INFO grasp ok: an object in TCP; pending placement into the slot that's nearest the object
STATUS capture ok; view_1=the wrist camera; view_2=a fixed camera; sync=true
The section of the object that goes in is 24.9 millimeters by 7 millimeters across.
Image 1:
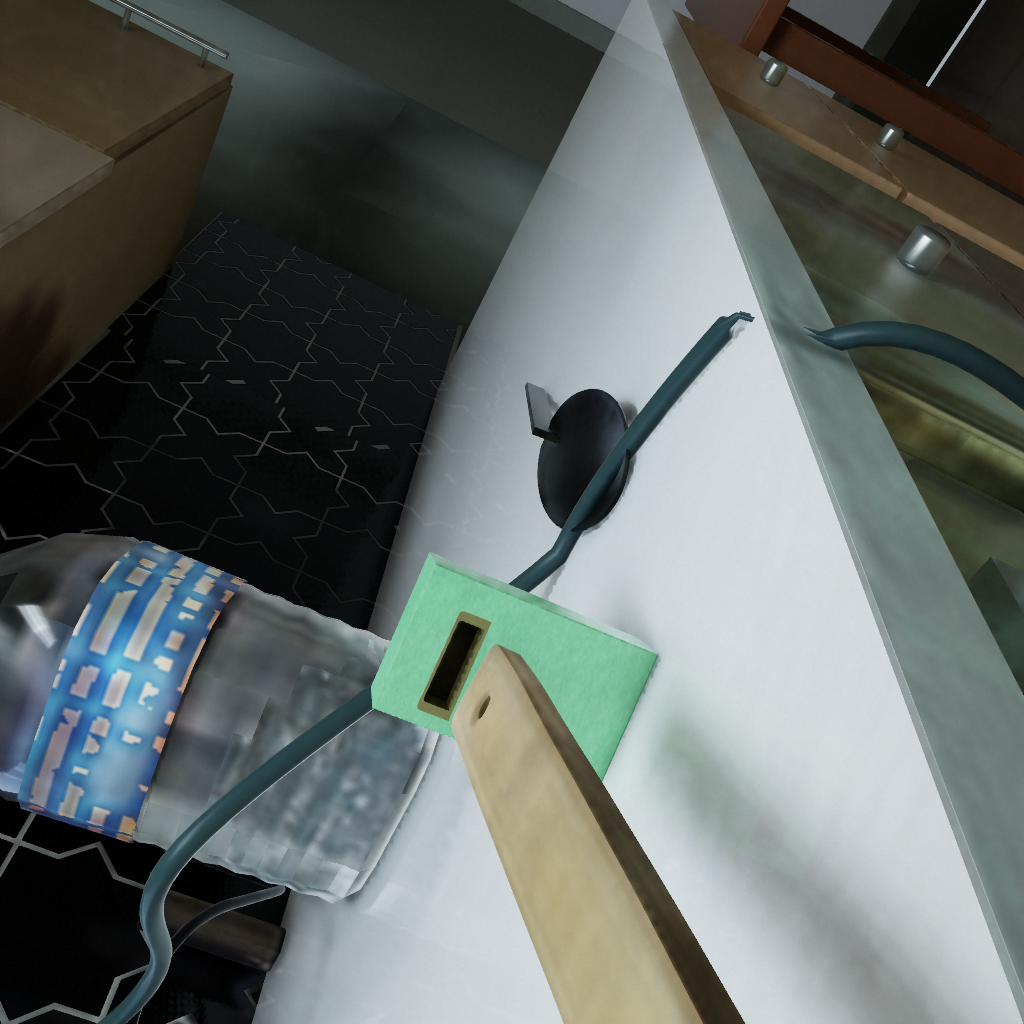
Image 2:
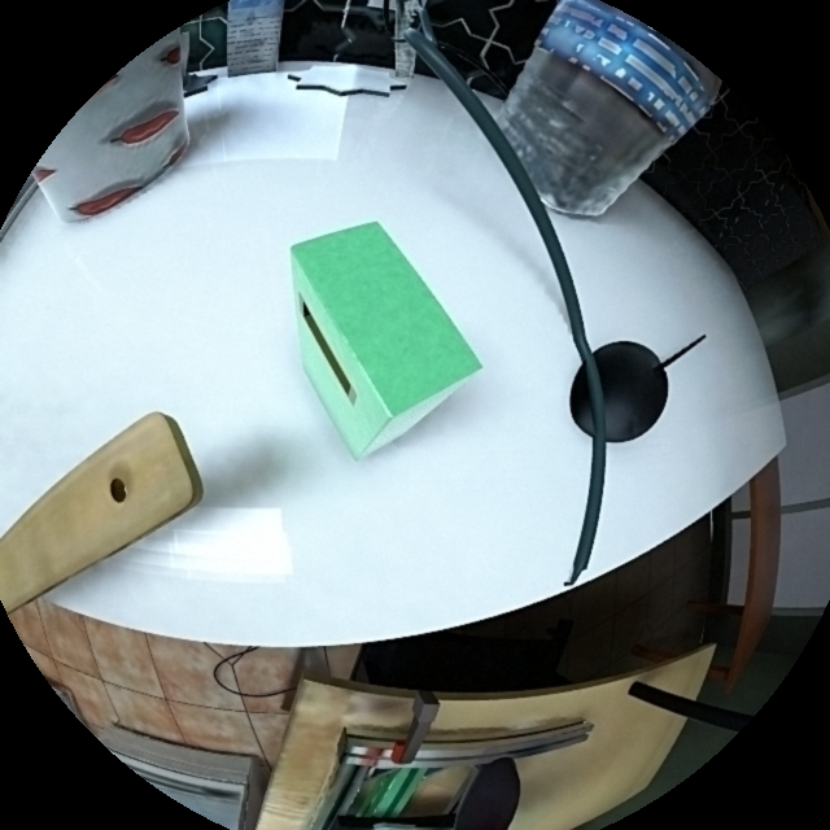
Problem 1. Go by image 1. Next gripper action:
Roll the object 4 degrees counterclockwise, as seen from its tail end. Move the object 3 mm left and 5 mm down in the image. Then guide it straight in.
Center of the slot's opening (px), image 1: (453, 665)
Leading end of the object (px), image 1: (481, 685)
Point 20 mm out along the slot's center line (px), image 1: (460, 683)
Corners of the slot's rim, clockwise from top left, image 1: (458, 619), (484, 629), (449, 711), (422, 700)
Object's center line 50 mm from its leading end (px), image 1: (515, 755)
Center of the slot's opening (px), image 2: (324, 347)
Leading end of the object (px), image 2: (184, 450)
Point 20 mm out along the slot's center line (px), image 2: (253, 382)
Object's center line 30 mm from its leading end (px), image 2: (106, 501)
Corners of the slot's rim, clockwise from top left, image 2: (302, 299), (351, 384), (348, 396), (303, 317)
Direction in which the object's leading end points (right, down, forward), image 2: [0.82, -0.46, 0.33]
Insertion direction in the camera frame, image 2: [0.81, -0.47, 0.36]
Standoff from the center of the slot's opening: 43 mm
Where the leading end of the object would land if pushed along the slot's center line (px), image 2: (335, 368)
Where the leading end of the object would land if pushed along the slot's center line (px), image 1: (464, 647)
